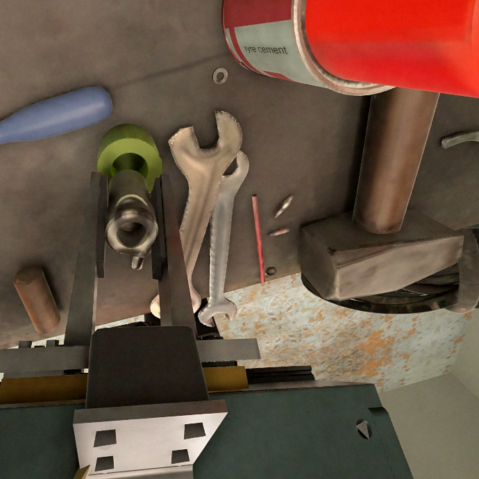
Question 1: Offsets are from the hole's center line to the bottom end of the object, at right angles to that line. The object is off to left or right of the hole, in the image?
Left
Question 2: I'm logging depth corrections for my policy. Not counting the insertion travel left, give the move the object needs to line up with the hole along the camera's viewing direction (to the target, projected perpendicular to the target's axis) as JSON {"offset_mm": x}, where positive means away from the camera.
{"offset_mm": -3.3}
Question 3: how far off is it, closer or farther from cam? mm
farther, 3.3 mm
